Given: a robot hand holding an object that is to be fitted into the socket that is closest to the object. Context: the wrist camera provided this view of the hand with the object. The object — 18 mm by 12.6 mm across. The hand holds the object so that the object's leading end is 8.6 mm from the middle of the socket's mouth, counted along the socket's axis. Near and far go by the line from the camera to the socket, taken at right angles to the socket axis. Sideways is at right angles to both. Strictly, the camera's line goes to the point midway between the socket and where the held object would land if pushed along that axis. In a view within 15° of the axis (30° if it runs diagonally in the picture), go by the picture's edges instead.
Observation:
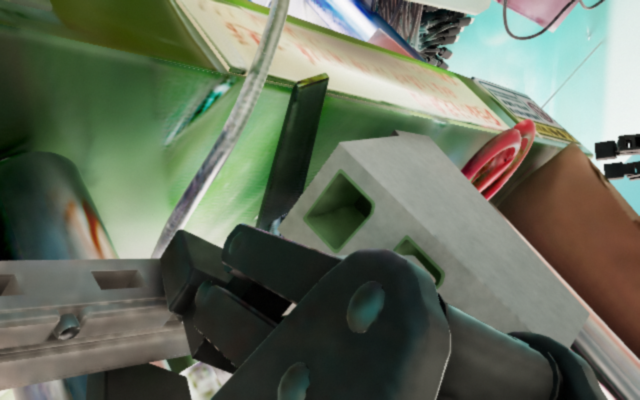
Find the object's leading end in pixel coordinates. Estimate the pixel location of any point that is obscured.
[408, 285]

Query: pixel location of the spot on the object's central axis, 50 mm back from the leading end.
[324, 294]

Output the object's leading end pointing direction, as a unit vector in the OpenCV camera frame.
[0.56, 0.06, 0.83]

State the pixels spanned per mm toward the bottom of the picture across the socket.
2.9

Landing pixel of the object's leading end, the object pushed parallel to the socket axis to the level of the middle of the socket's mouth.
[418, 279]

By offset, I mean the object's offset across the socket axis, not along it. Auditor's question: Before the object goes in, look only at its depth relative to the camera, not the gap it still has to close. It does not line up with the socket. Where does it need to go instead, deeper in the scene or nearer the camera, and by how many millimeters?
Deeper in the scene, 4.9 mm

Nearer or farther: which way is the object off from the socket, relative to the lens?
Nearer

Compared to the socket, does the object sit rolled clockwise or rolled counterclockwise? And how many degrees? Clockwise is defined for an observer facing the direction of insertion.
counterclockwise, 1 deg

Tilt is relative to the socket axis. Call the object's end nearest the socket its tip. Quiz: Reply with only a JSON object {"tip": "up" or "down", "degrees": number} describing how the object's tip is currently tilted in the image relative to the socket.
{"tip": "down", "degrees": 11}

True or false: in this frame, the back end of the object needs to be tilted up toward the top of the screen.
False
